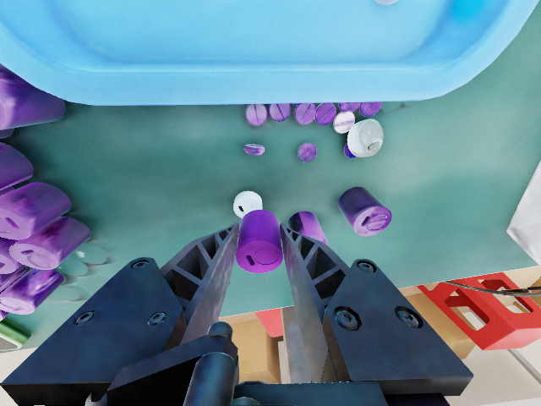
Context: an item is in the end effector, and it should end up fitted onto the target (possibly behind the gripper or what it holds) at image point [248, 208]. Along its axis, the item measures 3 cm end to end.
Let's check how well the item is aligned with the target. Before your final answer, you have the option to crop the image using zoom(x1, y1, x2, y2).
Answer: zoom(210, 170, 320, 280)
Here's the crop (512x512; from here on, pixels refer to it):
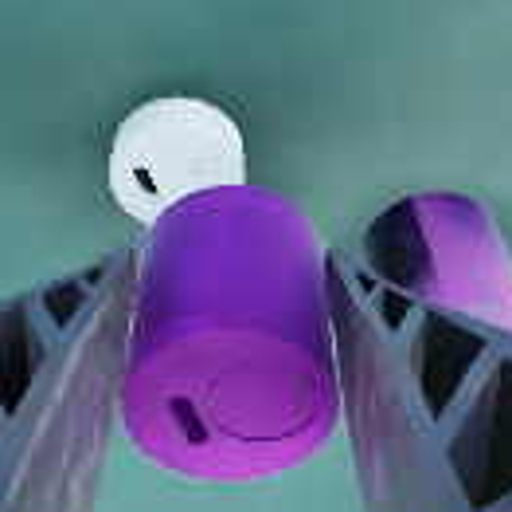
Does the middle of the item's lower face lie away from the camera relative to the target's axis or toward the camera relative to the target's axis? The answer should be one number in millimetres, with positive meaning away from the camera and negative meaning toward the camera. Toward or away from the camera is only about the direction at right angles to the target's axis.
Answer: 2.0
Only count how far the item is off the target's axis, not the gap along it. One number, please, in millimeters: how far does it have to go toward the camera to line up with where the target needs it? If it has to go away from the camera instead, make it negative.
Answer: +2.0 mm
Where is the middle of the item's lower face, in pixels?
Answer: (231, 256)
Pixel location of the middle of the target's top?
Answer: (177, 178)
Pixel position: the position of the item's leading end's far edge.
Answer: (228, 322)
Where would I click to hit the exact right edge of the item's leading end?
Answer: (319, 258)
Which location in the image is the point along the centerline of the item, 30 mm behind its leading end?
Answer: (231, 411)
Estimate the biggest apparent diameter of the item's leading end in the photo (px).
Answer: 176 px
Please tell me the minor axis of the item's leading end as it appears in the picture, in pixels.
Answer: 138 px
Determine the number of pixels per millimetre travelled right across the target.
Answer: 5.9
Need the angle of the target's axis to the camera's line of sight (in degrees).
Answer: 34°
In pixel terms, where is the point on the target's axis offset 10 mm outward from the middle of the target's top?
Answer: (174, 213)
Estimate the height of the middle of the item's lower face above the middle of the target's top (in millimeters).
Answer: 18.1 mm
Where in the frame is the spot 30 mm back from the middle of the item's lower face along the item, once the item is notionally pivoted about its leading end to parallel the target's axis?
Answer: (235, 411)
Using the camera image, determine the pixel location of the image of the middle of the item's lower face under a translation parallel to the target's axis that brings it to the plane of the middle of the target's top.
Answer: (230, 189)
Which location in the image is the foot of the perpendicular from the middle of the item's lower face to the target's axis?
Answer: (172, 245)
